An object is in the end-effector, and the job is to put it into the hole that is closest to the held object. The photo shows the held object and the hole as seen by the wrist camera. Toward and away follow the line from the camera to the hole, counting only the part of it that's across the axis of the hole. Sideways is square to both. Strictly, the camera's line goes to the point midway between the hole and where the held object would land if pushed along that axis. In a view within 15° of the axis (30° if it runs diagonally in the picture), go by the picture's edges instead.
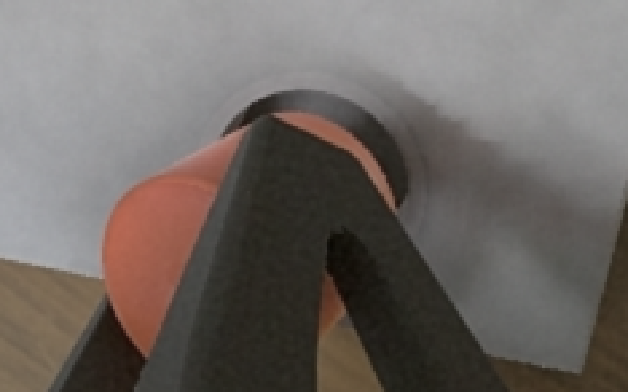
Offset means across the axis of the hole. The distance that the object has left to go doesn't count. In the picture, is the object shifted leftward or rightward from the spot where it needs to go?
It's shifted rightward.
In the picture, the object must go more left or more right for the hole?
More left
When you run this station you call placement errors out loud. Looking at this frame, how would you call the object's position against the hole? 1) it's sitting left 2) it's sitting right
2
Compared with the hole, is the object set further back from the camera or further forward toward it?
Further forward
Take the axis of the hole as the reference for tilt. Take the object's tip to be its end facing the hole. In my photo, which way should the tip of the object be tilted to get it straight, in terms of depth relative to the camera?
Away from the camera
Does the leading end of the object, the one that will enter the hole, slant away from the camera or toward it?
toward
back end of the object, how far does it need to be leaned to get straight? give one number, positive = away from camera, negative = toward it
-9°
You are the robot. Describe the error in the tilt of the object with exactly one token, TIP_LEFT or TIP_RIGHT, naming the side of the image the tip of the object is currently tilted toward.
TIP_RIGHT
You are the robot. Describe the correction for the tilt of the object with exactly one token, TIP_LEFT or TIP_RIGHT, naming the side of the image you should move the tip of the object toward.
TIP_LEFT
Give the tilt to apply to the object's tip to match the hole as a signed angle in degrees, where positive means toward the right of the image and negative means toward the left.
-15°
